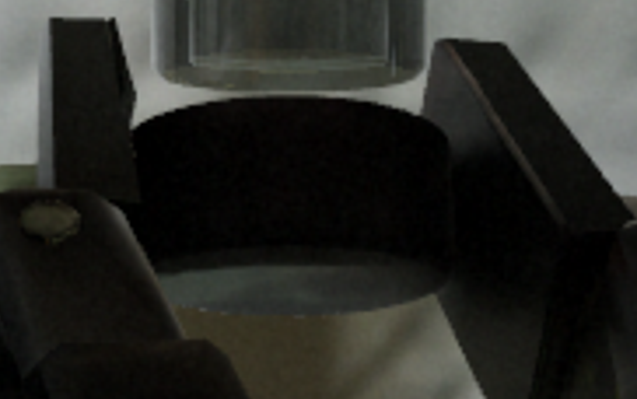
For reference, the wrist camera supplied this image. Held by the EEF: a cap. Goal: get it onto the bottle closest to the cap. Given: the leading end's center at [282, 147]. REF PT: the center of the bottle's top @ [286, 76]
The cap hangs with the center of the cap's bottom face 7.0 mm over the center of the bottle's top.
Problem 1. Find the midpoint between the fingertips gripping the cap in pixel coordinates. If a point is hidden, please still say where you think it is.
[264, 119]
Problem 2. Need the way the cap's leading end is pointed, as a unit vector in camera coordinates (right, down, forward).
[0.04, -0.92, 0.39]
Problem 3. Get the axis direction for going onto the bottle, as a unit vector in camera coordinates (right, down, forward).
[-0.01, -1.00, -0.07]
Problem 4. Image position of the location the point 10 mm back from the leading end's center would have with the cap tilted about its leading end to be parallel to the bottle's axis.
[281, 254]
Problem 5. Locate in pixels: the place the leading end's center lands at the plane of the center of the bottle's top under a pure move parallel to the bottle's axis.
[282, 72]
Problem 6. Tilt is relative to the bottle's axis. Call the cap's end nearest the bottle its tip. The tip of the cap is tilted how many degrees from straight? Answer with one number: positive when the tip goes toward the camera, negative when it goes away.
-27°
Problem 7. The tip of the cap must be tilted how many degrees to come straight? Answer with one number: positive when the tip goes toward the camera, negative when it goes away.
+27°
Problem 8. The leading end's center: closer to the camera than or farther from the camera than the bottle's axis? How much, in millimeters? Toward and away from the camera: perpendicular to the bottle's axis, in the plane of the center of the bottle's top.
Unclear from this view: somewhere between 6 mm closer and 5 mm farther. A closer look or another angle would help.
